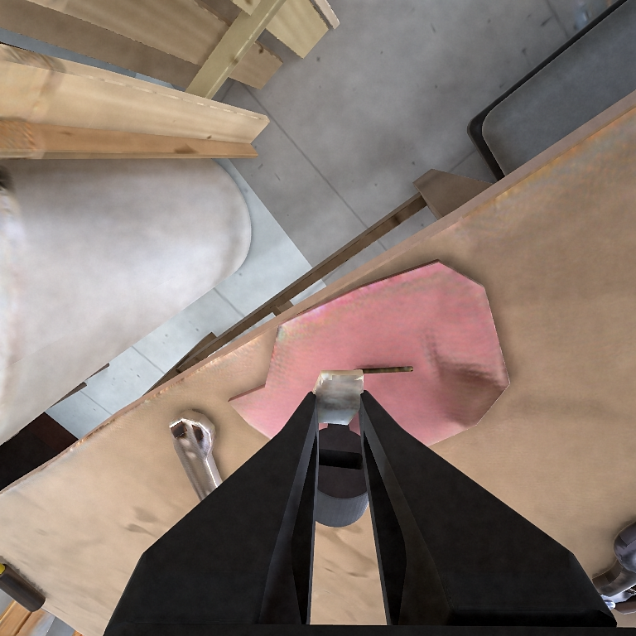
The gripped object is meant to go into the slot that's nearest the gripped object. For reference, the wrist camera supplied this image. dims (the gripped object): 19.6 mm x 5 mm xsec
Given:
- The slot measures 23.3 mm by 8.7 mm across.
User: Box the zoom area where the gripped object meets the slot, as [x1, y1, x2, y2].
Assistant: [230, 320, 450, 540]
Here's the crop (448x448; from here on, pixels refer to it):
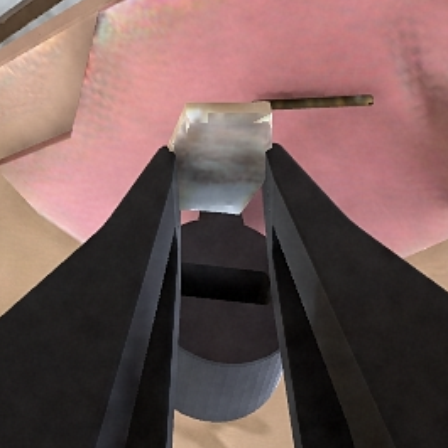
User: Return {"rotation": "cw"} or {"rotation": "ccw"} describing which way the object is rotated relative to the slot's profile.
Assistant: {"rotation": "ccw"}
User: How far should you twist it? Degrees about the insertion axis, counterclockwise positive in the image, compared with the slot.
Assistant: -4
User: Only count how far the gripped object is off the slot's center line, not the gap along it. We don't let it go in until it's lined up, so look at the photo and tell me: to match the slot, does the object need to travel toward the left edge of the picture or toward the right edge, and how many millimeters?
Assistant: Toward the right edge, 6.5 mm
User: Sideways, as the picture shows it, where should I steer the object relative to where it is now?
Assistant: Further right
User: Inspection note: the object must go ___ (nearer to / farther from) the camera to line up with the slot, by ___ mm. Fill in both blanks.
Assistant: Farther from, 8.6 mm
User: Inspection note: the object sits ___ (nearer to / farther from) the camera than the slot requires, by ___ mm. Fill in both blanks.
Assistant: Nearer to, 8.6 mm
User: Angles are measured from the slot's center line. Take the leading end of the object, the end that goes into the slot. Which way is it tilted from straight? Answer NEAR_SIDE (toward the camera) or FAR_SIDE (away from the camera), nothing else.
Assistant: FAR_SIDE
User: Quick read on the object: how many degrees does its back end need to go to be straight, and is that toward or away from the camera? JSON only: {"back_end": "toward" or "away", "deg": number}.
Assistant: {"back_end": "away", "deg": 4}
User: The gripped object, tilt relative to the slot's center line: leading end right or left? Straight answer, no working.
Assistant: Left
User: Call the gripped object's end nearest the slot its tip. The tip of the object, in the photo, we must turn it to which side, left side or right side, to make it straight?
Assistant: right
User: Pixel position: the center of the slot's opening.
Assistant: (222, 283)
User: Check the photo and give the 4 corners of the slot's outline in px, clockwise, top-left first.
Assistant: (173, 261), (270, 272), (273, 306), (171, 294)
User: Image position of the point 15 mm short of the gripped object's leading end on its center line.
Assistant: (221, 152)
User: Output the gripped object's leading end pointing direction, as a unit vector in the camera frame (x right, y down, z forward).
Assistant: [-0.13, 0.83, 0.55]
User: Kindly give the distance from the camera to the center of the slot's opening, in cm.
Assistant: 15.6 cm
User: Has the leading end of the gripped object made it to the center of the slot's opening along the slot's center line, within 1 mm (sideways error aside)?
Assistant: No
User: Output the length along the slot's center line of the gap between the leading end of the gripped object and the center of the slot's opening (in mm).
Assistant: 33.2
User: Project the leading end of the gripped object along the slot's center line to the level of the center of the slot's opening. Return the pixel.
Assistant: (187, 308)
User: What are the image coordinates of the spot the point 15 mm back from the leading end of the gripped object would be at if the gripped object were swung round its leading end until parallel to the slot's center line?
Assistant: (219, 147)
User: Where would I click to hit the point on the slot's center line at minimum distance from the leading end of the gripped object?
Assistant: (246, 181)
